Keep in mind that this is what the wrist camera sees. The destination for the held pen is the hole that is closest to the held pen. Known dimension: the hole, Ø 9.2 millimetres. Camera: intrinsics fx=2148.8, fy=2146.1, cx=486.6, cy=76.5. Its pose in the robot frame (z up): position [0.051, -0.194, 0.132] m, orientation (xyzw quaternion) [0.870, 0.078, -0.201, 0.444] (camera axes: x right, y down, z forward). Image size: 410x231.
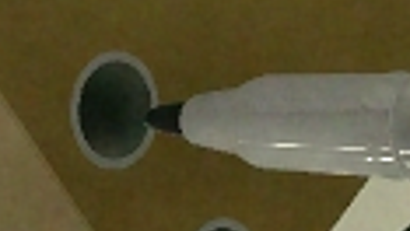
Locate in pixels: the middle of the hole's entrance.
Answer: (115, 110)
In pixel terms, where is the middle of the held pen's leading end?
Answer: (148, 118)
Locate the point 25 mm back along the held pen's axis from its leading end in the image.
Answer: (337, 123)
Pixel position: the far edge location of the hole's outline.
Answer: (152, 111)
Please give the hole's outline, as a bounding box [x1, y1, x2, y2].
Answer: [78, 60, 151, 159]
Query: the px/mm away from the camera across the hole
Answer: 8.0
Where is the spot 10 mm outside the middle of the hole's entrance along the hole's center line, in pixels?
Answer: (192, 113)
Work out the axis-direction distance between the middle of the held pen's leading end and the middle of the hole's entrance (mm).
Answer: 4.2 mm
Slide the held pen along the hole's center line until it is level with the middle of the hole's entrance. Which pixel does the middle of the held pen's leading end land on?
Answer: (117, 116)
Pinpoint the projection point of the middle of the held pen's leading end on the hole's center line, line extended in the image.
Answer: (147, 111)
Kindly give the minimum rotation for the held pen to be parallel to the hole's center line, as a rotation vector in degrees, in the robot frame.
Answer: [-1, 3, -4]
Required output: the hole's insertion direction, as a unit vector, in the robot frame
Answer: [-0.90, -0.44, 0.00]
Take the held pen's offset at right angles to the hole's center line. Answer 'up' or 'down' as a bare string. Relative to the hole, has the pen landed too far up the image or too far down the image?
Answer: down
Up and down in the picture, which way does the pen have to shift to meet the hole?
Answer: Up
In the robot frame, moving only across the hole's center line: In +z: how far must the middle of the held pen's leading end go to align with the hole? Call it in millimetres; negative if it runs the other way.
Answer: -0.3
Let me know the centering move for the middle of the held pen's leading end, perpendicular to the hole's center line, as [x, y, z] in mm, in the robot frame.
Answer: [-0.3, 0.5, -0.3]
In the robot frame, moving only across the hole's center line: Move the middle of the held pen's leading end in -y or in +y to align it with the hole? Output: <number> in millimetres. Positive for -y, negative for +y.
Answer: -0.5
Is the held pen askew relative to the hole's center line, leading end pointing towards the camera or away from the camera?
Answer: Away
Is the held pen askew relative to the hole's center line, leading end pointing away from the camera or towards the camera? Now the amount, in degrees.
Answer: Away, 4.9°
